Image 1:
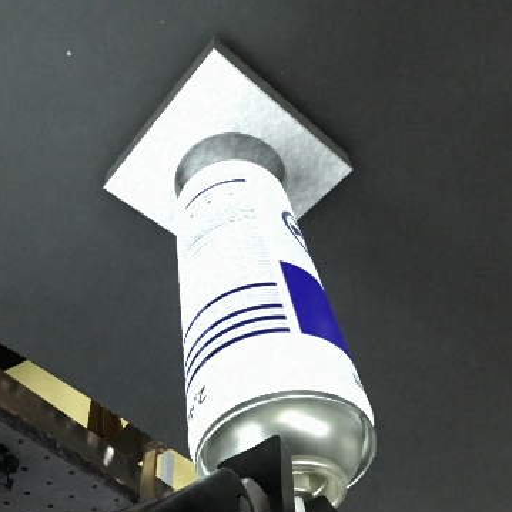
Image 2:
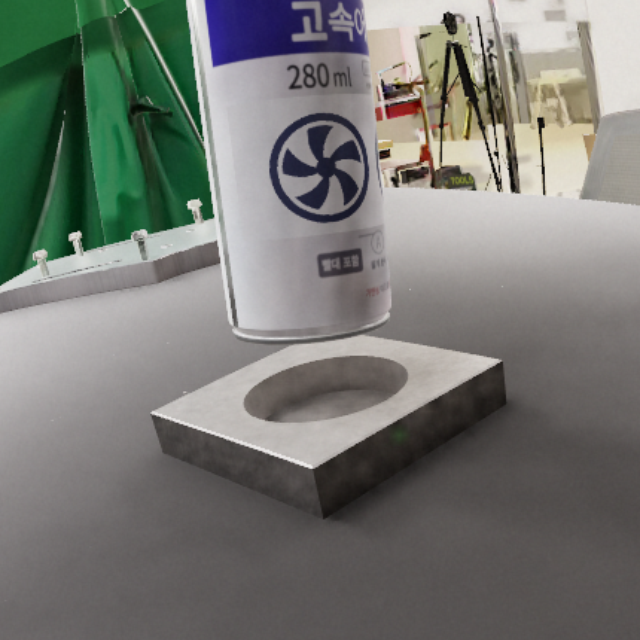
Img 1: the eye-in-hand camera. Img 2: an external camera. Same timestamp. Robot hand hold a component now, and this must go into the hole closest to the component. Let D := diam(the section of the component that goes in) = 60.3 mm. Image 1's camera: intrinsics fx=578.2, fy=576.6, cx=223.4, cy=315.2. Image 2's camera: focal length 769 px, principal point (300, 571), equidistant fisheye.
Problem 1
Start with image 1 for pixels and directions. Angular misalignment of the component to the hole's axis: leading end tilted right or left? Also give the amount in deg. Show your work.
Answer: Leading end at (231, 209)
50 mm back along its center line: (242, 259)
If it were straight, that would be at (233, 266)
The difference has a component of 8.7 px right
At about 2.1 px/mm, that's 8.7 / 2.1 = 4.1 mm
Its back end leans asin(4.1 / 50) = 5° that way, so its leading end points left
=> left, 5 degrees
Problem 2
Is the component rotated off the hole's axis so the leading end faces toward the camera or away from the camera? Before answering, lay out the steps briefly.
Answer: If it were straight, the component would be seen about 33° from end-on
It's seen about 28° from end-on
Its back end leans 33 - 28 = 5° toward the camera, so its leading end points away from the camera
=> away
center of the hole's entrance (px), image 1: (230, 185)
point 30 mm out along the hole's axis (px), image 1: (232, 214)
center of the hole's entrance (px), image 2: (325, 386)
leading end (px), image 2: (311, 325)
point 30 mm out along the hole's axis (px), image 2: (310, 313)
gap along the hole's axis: 25.1 mm
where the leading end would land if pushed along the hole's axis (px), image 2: (324, 386)
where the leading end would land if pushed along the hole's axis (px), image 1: (230, 185)
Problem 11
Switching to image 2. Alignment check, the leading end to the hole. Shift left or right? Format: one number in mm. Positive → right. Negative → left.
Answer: +0.4
